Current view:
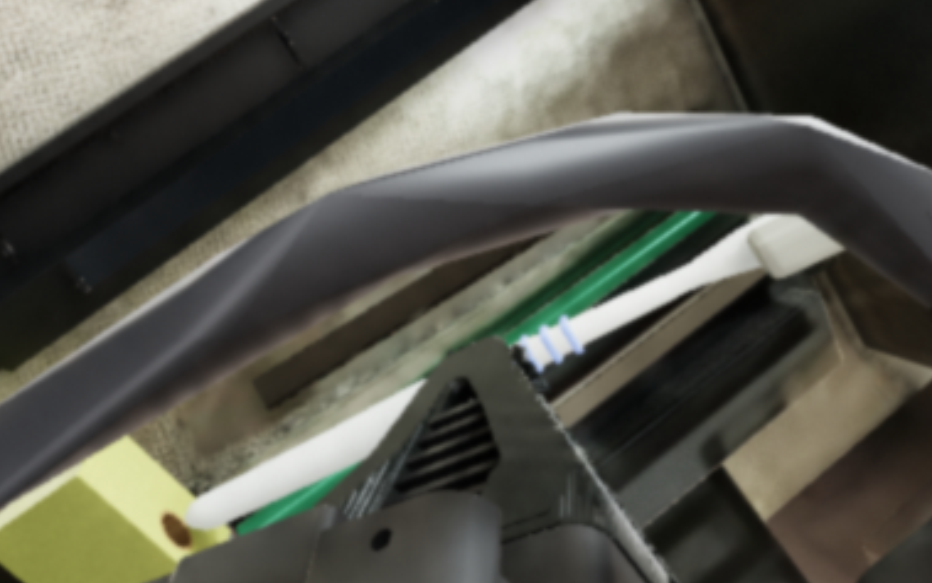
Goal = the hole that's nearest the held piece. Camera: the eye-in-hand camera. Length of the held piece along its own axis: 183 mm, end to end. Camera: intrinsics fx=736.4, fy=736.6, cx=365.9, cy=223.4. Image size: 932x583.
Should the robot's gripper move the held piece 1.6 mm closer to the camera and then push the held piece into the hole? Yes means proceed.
No. That move goes the wrong way. Swing the held piece's back end 4° up in the image, pivoting on its leading end. Move the held piece 1.6 mm farther from the camera. Then guide it straight in.
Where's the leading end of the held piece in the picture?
(188, 521)
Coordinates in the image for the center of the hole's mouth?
(176, 530)
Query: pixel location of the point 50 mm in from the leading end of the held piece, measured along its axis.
(331, 451)
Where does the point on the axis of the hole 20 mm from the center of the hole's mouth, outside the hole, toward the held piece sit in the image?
(226, 499)
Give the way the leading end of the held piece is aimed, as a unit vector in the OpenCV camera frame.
[-0.80, 0.49, 0.34]
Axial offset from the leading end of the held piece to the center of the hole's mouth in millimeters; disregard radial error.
6.9 mm
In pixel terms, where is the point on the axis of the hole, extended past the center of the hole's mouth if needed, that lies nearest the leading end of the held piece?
(193, 520)
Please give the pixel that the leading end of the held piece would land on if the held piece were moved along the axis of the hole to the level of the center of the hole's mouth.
(172, 531)
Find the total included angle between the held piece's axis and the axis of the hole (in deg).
4°
